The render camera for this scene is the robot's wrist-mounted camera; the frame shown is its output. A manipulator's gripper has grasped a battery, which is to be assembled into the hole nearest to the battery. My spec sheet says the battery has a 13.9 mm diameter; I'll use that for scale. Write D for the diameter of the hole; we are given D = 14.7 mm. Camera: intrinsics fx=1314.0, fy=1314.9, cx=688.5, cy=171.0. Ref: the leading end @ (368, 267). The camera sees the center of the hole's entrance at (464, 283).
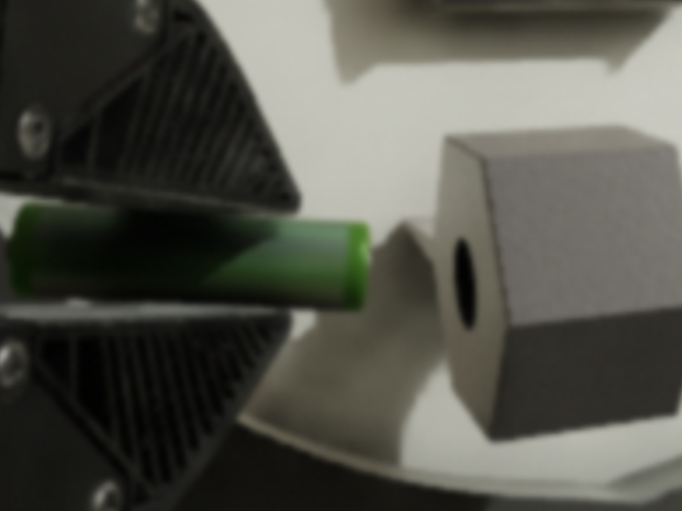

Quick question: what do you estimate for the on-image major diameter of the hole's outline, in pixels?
93 px
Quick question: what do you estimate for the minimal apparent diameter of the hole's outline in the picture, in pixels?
20 px
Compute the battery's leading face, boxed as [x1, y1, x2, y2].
[364, 222, 372, 313]
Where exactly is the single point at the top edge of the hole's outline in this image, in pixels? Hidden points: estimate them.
(460, 237)
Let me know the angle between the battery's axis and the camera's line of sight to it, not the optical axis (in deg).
88 deg
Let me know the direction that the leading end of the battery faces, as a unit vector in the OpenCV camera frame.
[0.96, 0.07, 0.26]
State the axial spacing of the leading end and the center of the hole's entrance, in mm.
15 mm
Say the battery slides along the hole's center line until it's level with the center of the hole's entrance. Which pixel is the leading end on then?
(462, 258)
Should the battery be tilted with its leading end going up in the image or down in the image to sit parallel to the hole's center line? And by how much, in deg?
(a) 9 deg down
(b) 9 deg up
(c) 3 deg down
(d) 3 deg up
b
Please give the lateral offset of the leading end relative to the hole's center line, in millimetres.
4 mm
